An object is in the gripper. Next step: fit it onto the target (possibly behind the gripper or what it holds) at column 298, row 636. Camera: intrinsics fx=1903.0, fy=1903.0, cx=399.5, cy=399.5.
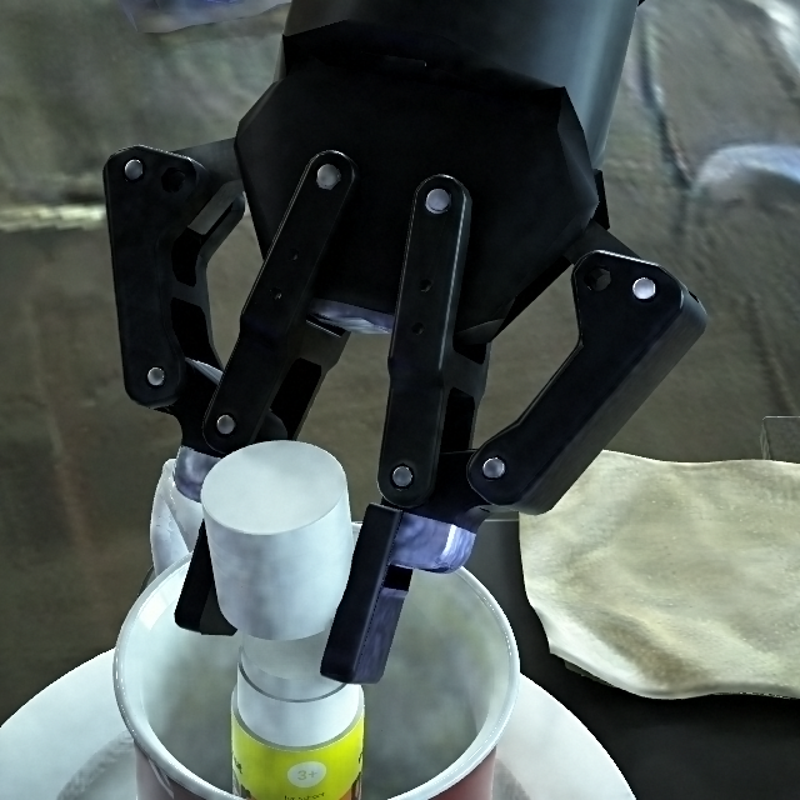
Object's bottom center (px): (288, 590)
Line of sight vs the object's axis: 47 degrees
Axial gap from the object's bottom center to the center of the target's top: 12.0 mm
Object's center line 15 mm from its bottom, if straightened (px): (288, 539)
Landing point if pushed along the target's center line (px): (288, 629)

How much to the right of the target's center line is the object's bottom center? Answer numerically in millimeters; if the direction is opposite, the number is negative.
-2.3

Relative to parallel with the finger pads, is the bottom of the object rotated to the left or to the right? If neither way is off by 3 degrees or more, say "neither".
neither

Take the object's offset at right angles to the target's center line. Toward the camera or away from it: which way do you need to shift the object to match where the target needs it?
Toward

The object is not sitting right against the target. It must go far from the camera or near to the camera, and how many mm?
Near to the camera, by 2.0 mm.

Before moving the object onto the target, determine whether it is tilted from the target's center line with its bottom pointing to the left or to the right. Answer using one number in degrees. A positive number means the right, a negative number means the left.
6

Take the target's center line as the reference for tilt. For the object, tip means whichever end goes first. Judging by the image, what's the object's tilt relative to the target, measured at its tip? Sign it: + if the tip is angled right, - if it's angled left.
6°
